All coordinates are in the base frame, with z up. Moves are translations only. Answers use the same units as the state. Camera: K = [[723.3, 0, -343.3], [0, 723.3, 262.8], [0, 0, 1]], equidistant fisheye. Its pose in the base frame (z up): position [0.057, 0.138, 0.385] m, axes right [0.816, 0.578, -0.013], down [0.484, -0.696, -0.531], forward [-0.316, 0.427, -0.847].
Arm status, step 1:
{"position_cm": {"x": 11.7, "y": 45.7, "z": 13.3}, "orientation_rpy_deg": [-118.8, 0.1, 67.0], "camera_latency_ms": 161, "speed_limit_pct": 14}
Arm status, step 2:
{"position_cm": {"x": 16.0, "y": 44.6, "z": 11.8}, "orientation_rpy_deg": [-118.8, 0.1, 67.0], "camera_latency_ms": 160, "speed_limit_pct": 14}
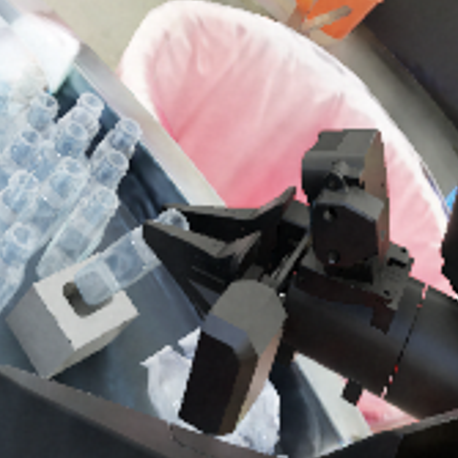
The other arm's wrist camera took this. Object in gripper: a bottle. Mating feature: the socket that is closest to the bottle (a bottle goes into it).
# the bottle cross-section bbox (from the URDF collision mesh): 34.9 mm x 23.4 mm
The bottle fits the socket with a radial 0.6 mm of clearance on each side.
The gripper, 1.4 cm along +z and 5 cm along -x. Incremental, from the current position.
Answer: {"x": -5.0, "y": 0.0, "z": 1.4}
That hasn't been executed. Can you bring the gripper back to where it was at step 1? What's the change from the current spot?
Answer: {"x": -4.3, "y": 1.1, "z": 1.5}
